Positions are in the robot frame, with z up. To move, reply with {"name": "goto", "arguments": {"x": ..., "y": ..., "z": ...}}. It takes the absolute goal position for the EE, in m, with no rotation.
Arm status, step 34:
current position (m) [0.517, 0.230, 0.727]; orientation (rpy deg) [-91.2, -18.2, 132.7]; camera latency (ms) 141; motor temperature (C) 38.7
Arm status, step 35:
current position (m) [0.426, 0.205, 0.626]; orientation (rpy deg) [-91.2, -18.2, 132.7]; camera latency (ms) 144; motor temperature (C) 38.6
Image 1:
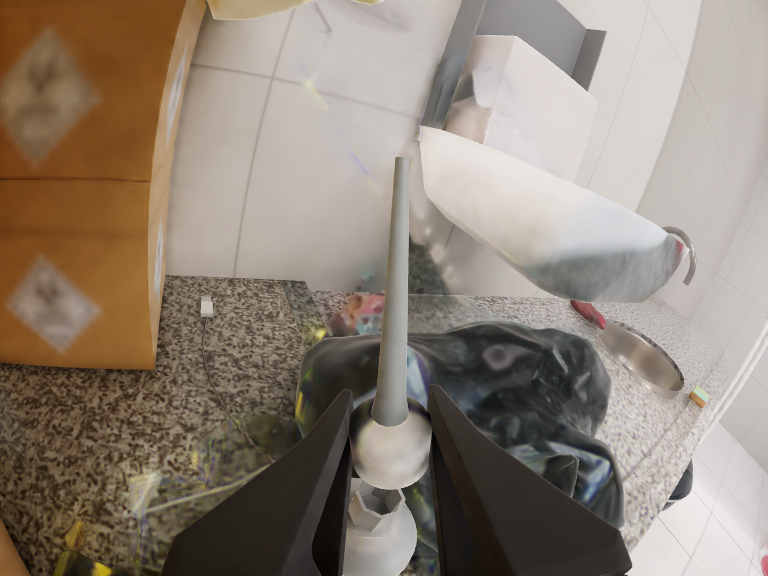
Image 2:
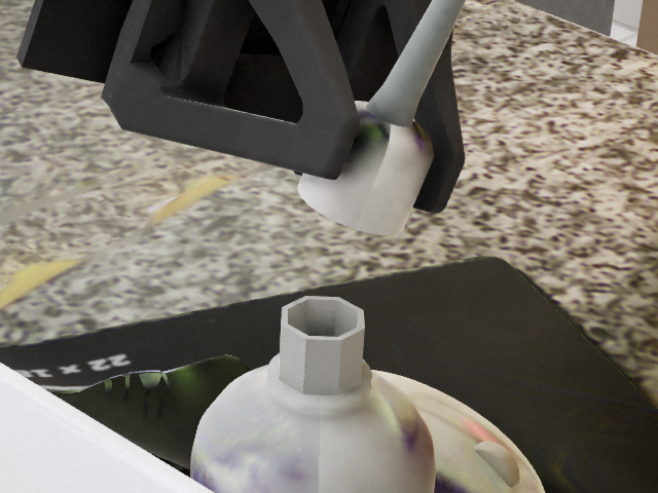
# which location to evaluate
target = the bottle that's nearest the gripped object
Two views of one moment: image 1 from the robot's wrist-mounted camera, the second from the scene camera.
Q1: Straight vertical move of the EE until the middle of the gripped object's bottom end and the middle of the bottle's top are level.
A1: {"name": "goto", "arguments": {"x": 0.426, "y": 0.205, "z": 0.599}}
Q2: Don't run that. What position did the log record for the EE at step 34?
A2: [0.517, 0.230, 0.727]
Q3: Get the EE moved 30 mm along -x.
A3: {"name": "goto", "arguments": {"x": 0.396, "y": 0.205, "z": 0.626}}
